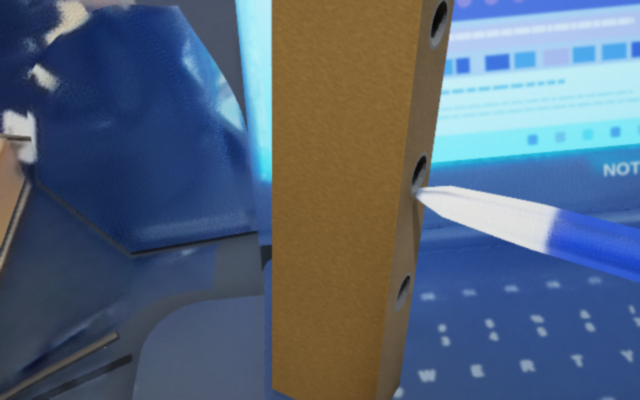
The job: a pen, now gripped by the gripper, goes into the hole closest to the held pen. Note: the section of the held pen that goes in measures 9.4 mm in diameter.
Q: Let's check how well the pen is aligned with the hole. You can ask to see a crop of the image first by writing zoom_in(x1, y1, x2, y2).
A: zoom_in(340, 110, 550, 320)
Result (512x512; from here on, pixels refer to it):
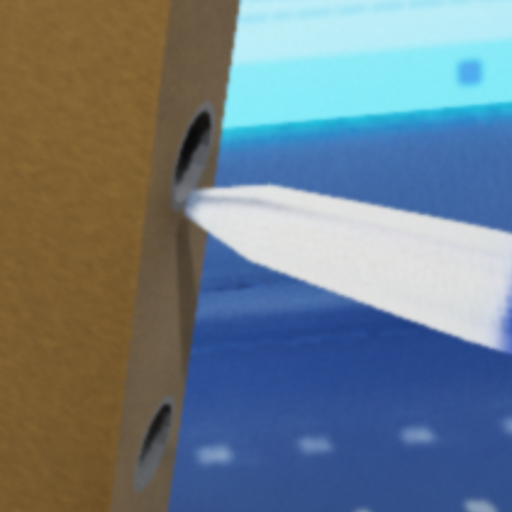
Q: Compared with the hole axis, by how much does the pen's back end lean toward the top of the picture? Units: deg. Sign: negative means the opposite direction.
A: +1
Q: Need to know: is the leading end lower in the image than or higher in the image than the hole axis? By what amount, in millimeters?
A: lower, 5.0 mm
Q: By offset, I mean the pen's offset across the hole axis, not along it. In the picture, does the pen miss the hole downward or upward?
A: It misses downward in the picture.
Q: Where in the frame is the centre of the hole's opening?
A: (192, 156)
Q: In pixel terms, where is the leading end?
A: (190, 203)
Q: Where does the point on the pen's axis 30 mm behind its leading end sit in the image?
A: (464, 280)
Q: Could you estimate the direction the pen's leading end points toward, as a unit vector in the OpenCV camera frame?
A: [-0.87, -0.27, 0.42]
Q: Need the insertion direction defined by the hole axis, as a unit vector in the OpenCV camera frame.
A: [-0.88, -0.28, 0.39]
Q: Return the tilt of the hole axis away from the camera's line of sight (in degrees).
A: 75 degrees
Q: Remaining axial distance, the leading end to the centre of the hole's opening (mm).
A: 1.4 mm
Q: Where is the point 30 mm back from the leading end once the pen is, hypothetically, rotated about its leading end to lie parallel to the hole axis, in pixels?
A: (464, 285)
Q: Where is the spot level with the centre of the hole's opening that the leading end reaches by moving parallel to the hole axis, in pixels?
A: (178, 199)
